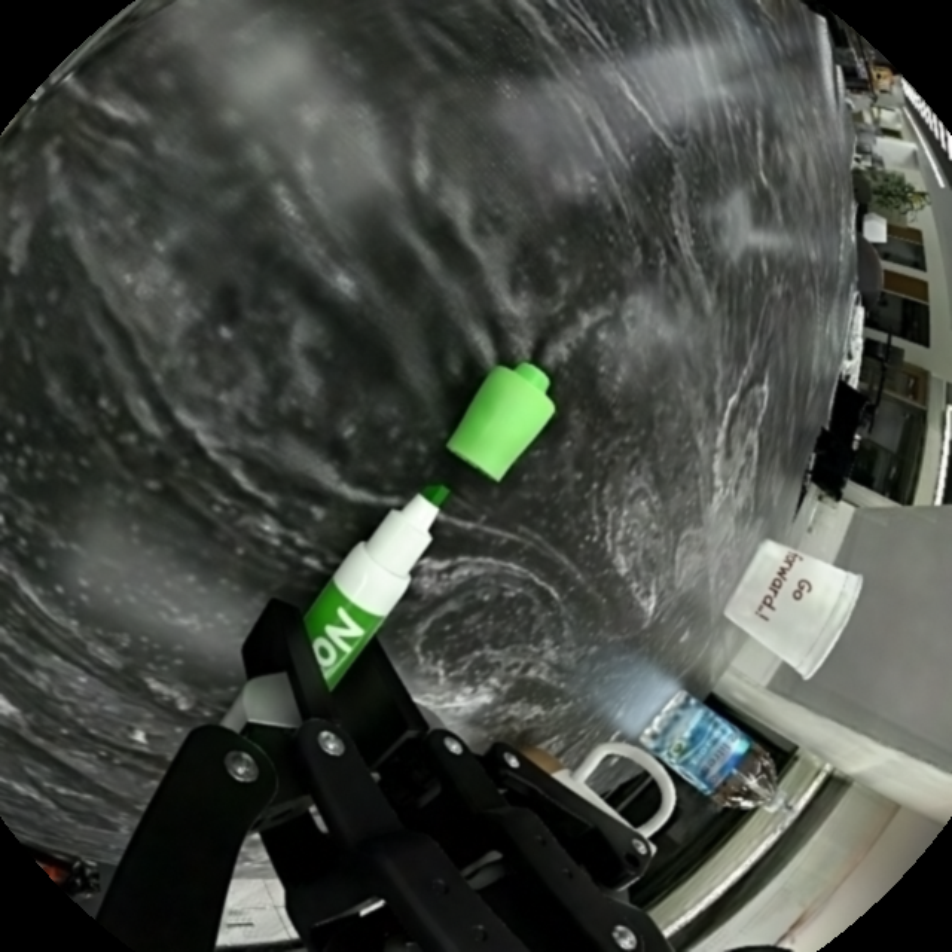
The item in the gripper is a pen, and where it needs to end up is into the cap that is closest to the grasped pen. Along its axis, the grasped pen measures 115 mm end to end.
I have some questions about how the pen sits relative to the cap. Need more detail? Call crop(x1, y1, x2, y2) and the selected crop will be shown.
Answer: crop(380, 430, 570, 620)
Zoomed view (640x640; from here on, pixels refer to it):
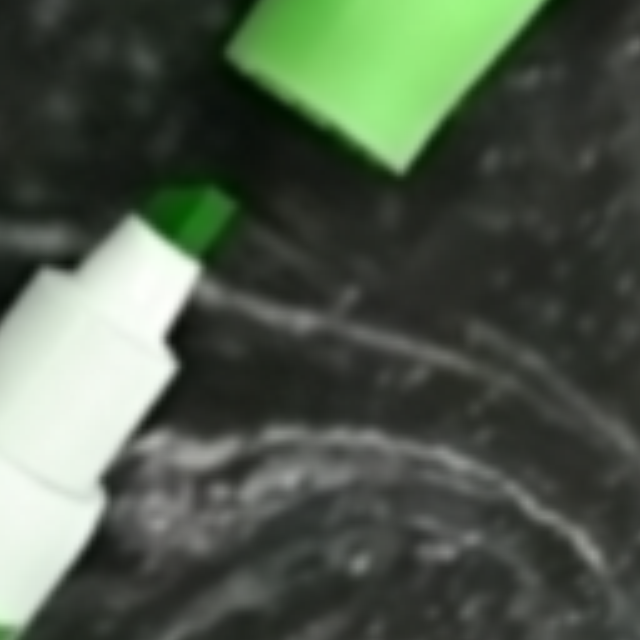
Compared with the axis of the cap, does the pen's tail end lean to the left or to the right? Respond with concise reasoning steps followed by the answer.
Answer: Leading end at (215, 188)
20 mm back along its center line: (51, 411)
If it were straight, that would be at (59, 415)
The difference has a component of 9.0 px to the left
At about 13.87 px/mm, that's 9.0 / 13.87 = 0.6 mm
Its tail end leans asin(0.6 / 20) = 2° that way, so its leading end points to the right
Answer: Left
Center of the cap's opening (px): (311, 115)
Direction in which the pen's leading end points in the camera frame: [0.59, -0.80, 0.06]
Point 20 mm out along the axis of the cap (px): (155, 341)
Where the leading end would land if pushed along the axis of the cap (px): (281, 92)
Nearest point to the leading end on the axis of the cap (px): (246, 208)
